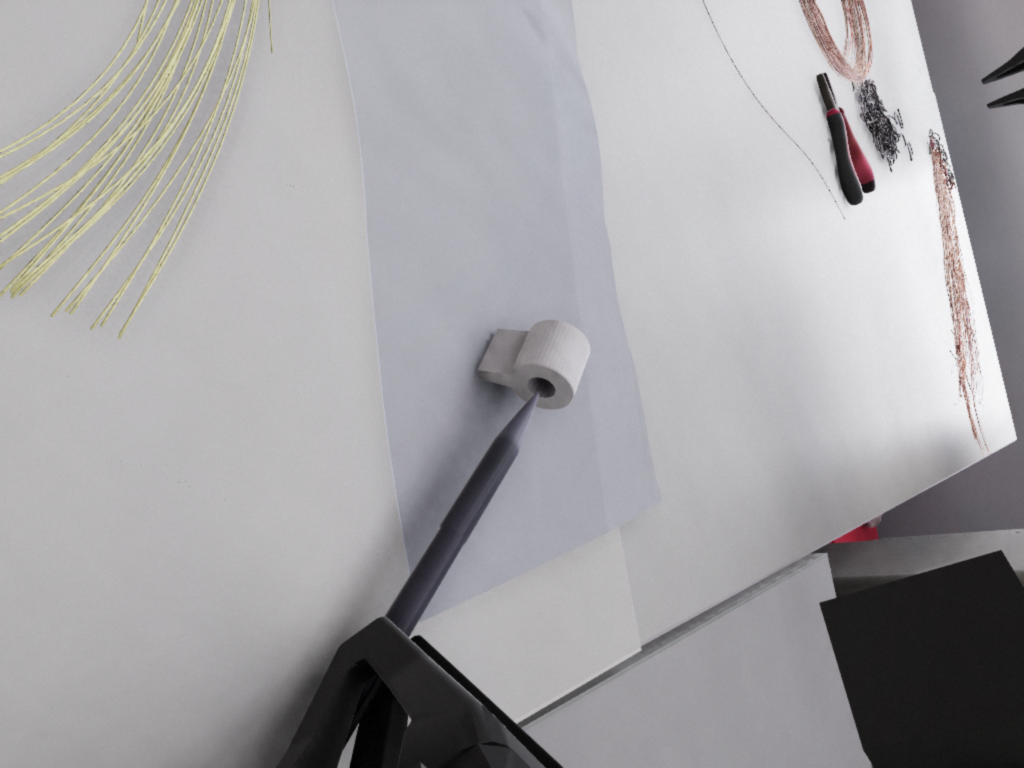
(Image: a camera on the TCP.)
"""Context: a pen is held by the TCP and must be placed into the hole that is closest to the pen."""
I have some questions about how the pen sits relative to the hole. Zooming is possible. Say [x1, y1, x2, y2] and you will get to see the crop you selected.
[490, 350, 600, 460]
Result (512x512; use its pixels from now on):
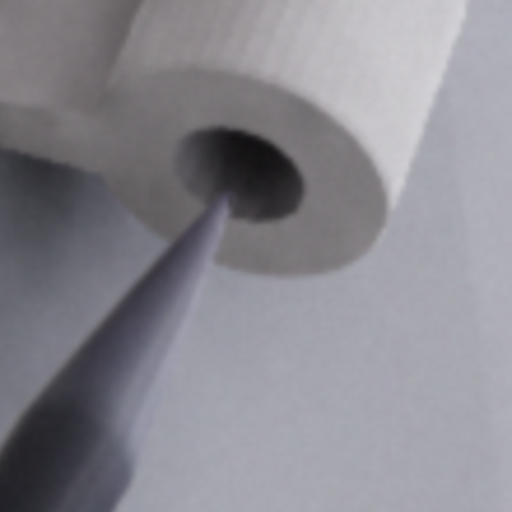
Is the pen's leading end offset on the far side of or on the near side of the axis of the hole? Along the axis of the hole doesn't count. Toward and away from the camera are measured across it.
far side
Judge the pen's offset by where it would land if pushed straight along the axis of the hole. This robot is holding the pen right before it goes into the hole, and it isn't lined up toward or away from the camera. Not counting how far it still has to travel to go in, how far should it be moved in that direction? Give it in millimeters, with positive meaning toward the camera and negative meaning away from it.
+1.5 mm
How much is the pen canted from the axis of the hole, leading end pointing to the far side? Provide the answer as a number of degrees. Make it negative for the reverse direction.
+1
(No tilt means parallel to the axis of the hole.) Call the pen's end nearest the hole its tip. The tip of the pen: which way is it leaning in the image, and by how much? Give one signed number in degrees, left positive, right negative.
-7°
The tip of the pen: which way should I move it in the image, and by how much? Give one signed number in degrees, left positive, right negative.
7°
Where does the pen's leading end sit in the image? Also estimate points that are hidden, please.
(227, 195)
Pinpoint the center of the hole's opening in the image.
(238, 175)
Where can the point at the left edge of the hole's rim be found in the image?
(172, 149)
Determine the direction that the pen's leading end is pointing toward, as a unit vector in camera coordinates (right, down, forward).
[0.42, -0.66, 0.62]
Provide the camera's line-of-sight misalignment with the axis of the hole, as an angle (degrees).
52°
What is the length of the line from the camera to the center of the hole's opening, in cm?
24.7 cm
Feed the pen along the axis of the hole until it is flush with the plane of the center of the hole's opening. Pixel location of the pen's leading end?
(231, 186)
